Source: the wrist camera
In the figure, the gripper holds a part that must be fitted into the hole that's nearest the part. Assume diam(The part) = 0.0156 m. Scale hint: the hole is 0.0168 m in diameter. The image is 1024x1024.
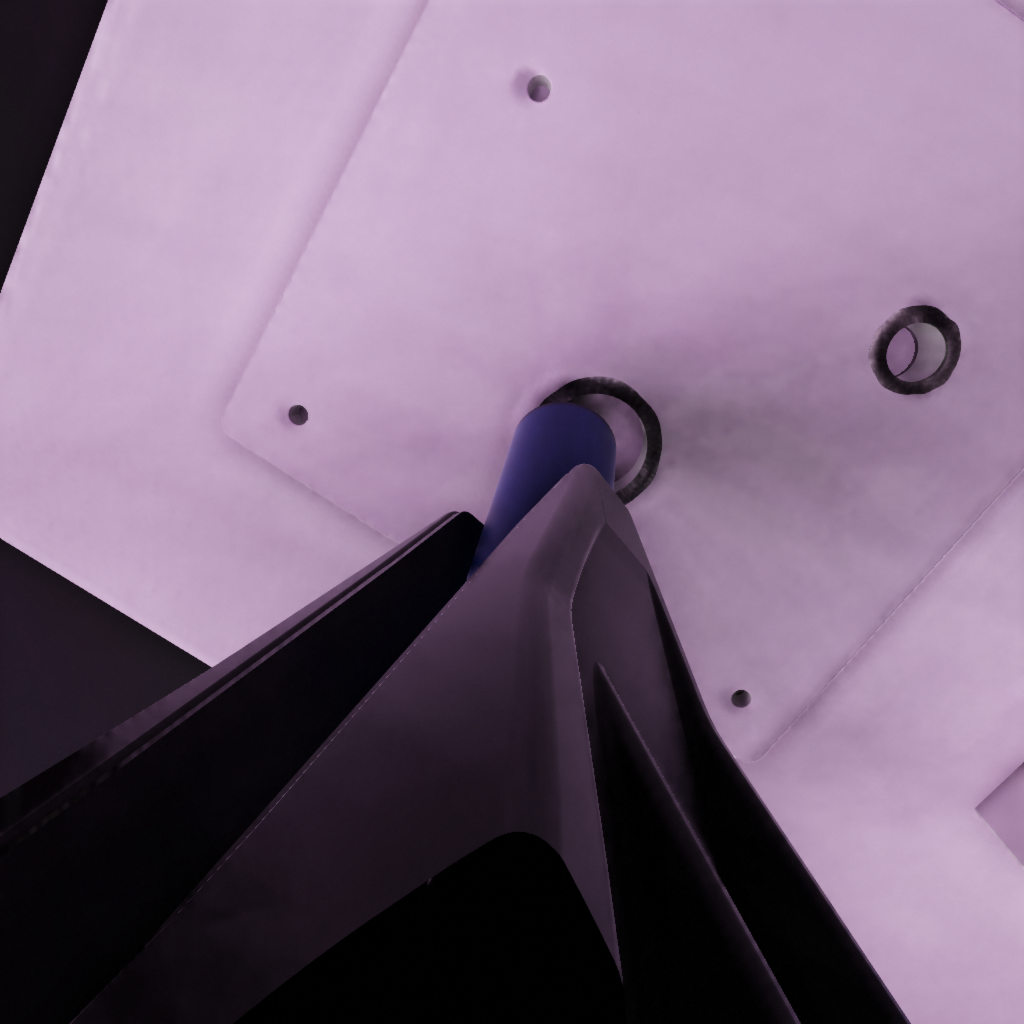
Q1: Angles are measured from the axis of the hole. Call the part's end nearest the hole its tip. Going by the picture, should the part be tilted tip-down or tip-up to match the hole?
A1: tip-down
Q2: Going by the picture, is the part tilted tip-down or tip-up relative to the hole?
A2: tip-up
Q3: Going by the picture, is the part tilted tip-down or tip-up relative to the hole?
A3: tip-up
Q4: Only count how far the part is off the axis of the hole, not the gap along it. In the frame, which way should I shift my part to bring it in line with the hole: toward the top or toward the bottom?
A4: bottom
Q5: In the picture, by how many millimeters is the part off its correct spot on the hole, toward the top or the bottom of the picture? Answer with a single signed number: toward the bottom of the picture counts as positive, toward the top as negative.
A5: -1.0 mm
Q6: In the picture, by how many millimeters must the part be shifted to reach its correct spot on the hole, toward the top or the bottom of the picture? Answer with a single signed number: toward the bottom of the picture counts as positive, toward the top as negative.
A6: +1.0 mm
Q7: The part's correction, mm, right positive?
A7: 4.7 mm
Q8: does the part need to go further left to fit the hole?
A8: no
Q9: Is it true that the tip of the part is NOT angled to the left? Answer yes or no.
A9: yes
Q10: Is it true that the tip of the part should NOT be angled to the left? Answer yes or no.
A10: no
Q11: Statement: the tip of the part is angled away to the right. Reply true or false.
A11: true
